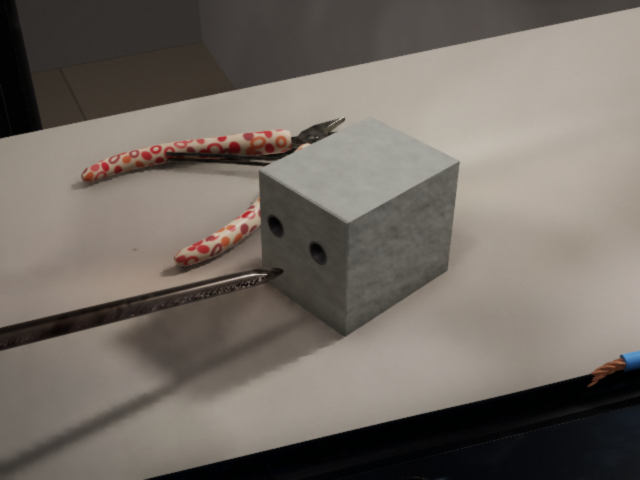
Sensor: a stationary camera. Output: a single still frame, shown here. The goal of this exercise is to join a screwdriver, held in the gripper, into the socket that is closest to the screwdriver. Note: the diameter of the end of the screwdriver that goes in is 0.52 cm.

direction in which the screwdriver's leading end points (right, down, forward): [0.77, -0.18, 0.61]
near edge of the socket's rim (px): (323, 250)
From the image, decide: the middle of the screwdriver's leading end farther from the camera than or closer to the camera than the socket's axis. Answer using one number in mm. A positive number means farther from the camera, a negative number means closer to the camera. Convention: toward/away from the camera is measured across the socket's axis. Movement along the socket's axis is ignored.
0.8
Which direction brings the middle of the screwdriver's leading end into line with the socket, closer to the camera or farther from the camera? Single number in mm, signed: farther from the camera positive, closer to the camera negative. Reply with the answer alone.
-0.8
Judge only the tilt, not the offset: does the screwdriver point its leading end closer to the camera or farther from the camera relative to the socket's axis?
farther
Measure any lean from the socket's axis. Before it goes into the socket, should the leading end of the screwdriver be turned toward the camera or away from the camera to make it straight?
toward
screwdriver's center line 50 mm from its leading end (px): (119, 310)
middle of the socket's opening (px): (317, 253)
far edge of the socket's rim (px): (312, 256)
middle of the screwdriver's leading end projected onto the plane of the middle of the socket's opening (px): (315, 252)
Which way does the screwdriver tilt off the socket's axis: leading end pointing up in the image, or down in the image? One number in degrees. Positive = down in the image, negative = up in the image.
13
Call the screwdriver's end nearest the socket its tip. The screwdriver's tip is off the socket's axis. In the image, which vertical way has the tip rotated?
Down
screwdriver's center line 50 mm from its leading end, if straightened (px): (131, 356)
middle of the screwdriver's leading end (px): (282, 271)
